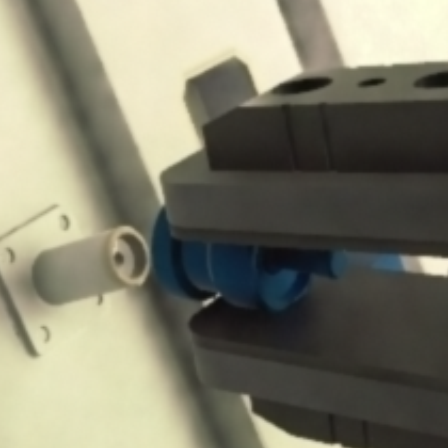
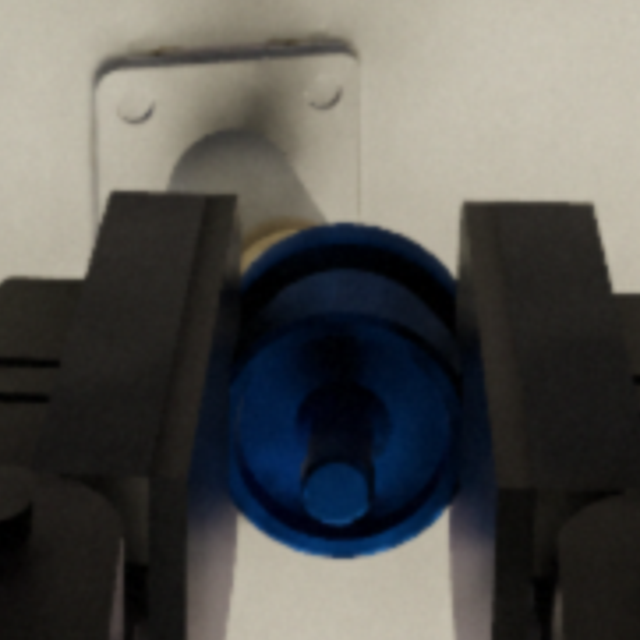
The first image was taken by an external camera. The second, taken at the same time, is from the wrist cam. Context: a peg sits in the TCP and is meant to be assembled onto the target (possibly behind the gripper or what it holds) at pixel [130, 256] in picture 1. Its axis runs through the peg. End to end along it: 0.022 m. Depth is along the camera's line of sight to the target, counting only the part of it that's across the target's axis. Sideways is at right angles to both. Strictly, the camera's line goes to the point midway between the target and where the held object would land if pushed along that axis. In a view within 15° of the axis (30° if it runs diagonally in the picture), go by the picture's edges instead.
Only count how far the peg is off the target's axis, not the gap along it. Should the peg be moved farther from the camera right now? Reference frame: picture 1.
Yes

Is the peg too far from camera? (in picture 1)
No

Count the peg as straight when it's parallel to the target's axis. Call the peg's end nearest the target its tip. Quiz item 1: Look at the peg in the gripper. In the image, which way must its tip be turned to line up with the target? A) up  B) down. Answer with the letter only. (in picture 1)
B

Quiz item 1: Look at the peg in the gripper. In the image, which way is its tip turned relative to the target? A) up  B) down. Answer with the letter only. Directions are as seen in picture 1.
A
